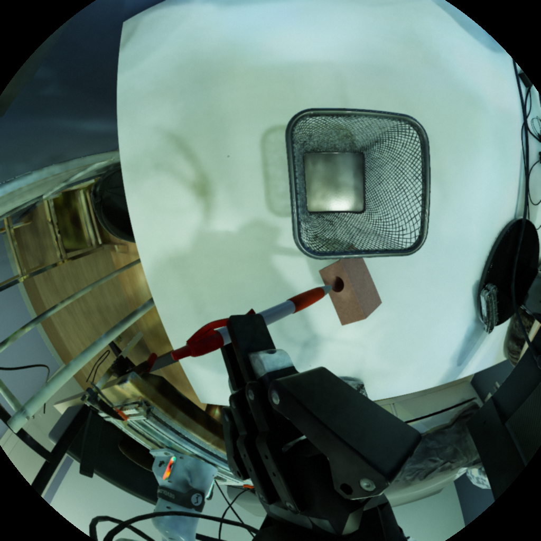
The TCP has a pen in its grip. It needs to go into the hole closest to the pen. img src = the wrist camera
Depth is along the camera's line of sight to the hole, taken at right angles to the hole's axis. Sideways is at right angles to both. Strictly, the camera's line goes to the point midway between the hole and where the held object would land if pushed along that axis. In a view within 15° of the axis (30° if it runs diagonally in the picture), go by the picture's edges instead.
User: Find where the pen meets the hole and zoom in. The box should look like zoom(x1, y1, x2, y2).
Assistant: zoom(270, 230, 370, 330)
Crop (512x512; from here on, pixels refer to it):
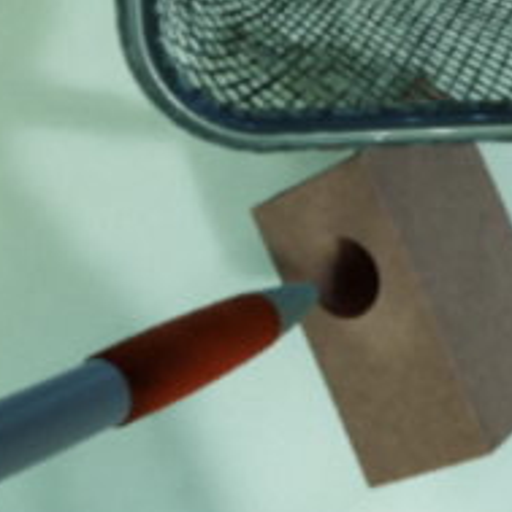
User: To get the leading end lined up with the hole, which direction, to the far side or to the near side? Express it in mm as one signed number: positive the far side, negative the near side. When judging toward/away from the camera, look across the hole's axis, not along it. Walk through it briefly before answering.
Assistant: Leading end at (309, 294), hole at (342, 278)
Gap along the axis ≈ 4.4 mm
Pushed straight in, it lands at (321, 288)
Its miss has a component of 22.9 px to the far side
Scale that way ≈ 4.65 px/mm
Offset = 22.9 / 4.65 = 4.9 mm
Final answer: -4.9
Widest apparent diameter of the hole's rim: 84 px
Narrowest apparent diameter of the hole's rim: 70 px
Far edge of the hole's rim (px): (311, 293)
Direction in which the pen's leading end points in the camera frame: [0.72, -0.19, 0.67]
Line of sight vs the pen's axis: 35°
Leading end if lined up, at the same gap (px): (330, 284)
